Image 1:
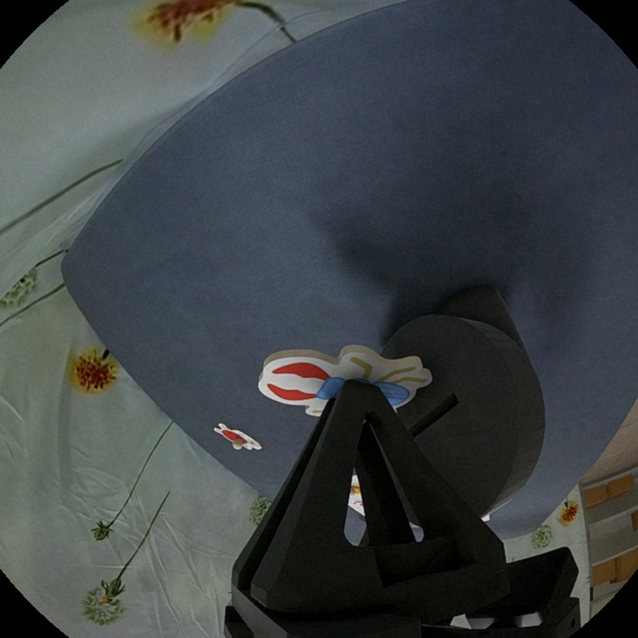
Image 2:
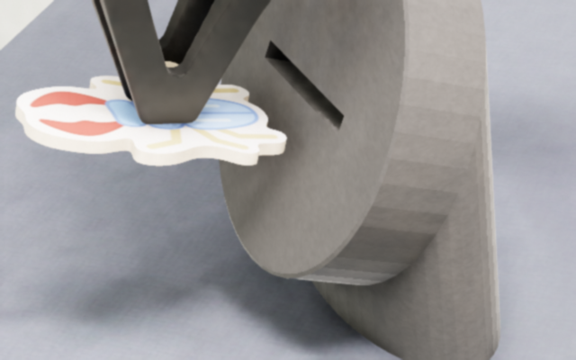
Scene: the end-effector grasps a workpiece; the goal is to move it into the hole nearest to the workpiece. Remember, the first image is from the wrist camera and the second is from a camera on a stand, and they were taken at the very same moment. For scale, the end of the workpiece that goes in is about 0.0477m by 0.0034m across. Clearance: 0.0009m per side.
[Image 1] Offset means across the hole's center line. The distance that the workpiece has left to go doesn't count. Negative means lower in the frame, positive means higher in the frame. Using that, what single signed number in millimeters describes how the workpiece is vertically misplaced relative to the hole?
+13.8 mm

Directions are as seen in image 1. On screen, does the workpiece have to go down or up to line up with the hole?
Down

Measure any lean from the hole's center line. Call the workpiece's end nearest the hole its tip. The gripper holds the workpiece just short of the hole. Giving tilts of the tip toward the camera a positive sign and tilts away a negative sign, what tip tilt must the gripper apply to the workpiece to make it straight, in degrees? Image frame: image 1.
-3°

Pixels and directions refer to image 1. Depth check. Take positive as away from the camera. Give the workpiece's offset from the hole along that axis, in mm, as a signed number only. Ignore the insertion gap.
+0.8

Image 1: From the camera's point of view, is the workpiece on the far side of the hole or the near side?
The far side

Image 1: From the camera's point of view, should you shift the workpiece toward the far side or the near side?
The near side

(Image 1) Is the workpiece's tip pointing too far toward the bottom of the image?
Yes
